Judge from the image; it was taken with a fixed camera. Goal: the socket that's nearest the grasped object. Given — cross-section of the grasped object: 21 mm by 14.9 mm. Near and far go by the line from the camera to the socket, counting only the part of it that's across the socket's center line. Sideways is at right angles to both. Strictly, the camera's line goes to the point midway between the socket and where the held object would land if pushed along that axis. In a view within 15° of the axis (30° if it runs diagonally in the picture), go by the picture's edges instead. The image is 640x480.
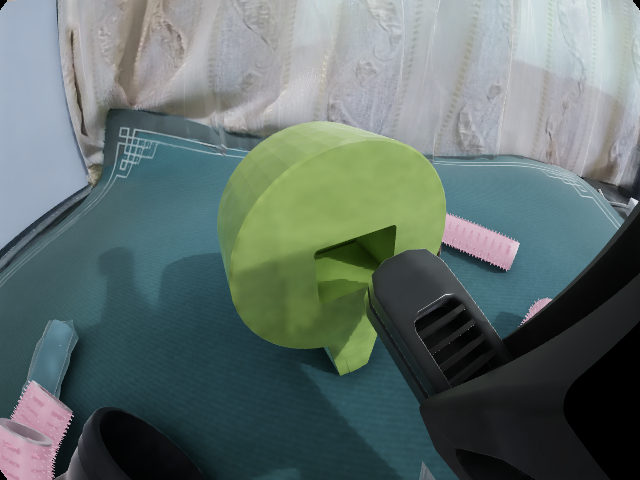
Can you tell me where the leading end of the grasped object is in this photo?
[390, 268]
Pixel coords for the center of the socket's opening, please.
[358, 265]
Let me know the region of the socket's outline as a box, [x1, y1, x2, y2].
[313, 223, 396, 305]
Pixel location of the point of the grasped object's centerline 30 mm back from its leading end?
[453, 363]
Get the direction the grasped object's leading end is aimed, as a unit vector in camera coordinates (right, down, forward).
[-0.43, -0.72, 0.55]
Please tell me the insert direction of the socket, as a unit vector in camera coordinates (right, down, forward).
[-0.41, -0.49, 0.77]
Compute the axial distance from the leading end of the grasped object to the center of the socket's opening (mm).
9.1 mm
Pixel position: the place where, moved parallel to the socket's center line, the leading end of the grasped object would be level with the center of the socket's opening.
[371, 251]
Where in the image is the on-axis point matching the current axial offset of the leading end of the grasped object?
[375, 284]
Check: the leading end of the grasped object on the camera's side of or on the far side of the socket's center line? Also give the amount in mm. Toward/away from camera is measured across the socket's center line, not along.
camera's side, 0.2 mm
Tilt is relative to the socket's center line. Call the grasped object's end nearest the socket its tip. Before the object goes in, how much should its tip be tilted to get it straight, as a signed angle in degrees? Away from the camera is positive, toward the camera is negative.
+16°
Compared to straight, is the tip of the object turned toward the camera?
Yes
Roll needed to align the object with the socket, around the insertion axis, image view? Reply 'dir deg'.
cw 4
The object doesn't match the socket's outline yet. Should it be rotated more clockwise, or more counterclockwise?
It should be rotated more clockwise.
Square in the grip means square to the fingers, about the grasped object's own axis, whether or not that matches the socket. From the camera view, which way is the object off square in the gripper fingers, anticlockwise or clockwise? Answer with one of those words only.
anticlockwise
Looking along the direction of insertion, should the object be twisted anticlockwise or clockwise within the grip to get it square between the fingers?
clockwise
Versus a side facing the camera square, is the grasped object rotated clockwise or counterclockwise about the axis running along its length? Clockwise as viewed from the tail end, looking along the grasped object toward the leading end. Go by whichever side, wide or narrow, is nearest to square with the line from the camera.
clockwise
